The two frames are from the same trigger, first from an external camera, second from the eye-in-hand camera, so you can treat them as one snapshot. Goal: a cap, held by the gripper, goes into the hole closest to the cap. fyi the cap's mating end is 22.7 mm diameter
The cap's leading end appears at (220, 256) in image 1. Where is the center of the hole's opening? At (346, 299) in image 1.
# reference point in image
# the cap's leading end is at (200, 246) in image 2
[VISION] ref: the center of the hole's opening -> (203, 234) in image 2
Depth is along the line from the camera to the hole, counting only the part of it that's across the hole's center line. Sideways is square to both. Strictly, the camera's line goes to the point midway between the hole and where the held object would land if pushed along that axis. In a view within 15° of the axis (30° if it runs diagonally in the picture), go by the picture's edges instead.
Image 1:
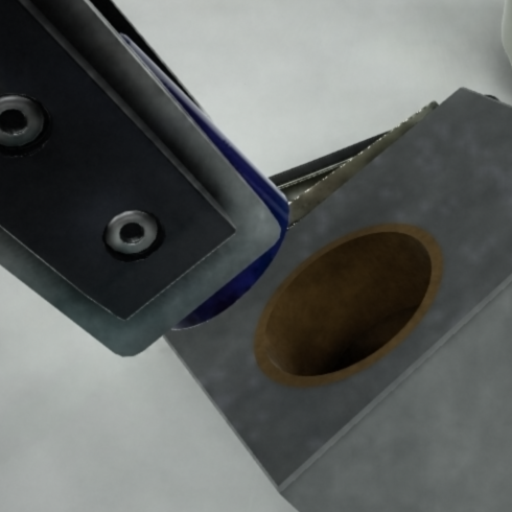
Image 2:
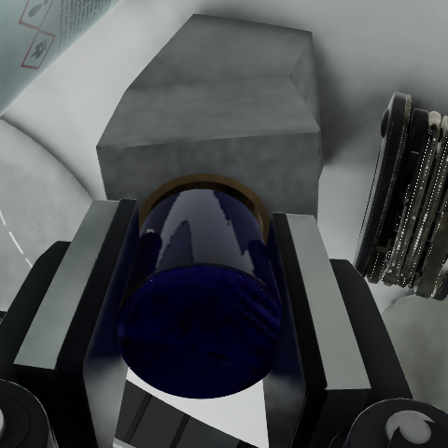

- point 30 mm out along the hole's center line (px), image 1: (217, 134)
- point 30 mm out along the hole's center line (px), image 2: (203, 332)
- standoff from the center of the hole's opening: 17 mm
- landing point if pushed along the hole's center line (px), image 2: (201, 198)
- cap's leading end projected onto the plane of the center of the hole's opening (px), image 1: (295, 342)
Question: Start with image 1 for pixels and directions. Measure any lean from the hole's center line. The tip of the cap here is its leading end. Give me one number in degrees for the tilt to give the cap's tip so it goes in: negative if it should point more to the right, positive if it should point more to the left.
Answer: +8°
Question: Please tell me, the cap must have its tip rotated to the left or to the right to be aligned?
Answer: To the left.
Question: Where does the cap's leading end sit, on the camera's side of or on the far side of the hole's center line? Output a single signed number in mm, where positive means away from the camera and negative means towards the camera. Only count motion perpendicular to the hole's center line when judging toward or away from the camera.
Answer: 0
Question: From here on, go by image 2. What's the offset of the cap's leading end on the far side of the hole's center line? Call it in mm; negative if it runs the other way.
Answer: -9
